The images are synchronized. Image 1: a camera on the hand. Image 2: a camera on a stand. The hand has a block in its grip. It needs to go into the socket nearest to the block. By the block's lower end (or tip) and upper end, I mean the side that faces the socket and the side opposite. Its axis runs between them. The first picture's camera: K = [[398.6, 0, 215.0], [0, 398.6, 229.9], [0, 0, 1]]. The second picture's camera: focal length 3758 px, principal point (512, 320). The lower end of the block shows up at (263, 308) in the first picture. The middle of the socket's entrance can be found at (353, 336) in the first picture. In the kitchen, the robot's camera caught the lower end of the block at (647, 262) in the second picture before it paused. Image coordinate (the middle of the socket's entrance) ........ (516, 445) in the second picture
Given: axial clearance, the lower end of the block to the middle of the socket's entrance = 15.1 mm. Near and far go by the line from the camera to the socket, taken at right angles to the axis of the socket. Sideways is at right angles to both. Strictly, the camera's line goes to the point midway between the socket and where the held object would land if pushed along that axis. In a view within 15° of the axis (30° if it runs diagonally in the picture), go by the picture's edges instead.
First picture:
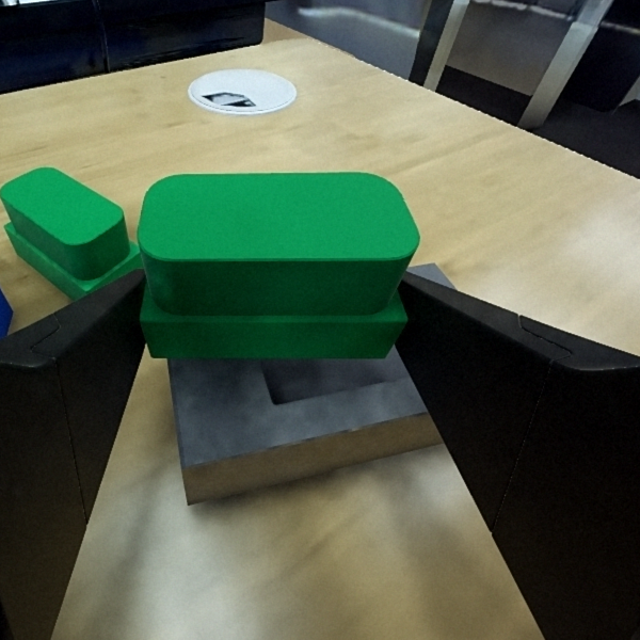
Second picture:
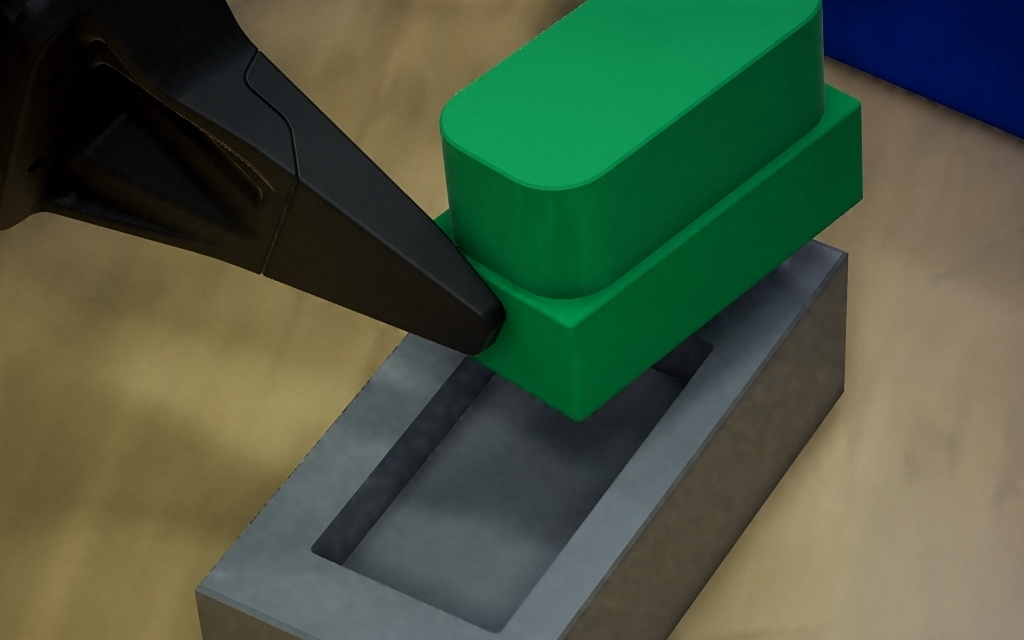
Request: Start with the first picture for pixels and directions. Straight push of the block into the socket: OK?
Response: Not yet. Swing the block's upper end 4° to the far side, pivoting on its lower end. Twist it 13° counterclockwise, as seen from its upper end. Shift the block 28 mm right and 11 mm to the far side. Then push it straight in.
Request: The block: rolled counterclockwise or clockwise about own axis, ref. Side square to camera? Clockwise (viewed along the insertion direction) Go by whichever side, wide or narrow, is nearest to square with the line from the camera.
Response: counterclockwise
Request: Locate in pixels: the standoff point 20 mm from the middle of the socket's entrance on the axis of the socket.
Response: (369, 297)
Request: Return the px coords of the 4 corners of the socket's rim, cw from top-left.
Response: (243, 313), (414, 283), (474, 362), (273, 405)
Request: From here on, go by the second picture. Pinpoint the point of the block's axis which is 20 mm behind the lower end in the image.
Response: (640, 160)
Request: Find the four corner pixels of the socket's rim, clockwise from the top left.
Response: (533, 272), (716, 345), (497, 635), (307, 551)
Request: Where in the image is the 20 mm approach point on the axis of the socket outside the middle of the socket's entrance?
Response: (510, 353)
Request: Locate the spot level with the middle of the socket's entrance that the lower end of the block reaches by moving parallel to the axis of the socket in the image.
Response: (649, 332)
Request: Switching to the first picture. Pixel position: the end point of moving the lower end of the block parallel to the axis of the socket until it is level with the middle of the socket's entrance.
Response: (259, 337)
